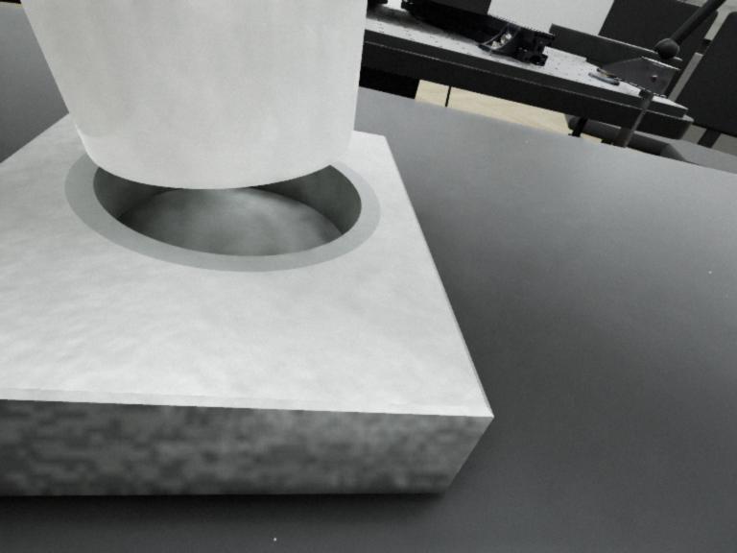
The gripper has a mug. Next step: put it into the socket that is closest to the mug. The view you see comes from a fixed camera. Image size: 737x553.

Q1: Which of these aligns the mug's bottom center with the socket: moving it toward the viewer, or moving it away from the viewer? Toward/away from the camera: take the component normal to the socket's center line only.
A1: toward
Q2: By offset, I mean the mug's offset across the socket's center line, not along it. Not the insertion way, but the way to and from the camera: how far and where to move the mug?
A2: 2.3 mm closer to the camera
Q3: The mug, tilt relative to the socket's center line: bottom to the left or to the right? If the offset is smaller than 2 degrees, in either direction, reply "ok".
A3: right
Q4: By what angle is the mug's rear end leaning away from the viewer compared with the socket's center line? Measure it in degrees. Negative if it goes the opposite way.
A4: +3
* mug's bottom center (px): (229, 138)
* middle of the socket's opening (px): (239, 182)
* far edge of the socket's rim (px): (240, 135)
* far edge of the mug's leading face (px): (232, 105)
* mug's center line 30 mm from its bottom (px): (211, 12)
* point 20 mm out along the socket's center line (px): (242, 114)
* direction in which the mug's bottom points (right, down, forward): [-0.05, 0.81, 0.59]
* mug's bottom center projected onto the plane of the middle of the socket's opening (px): (228, 178)
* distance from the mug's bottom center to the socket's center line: 4.0 mm
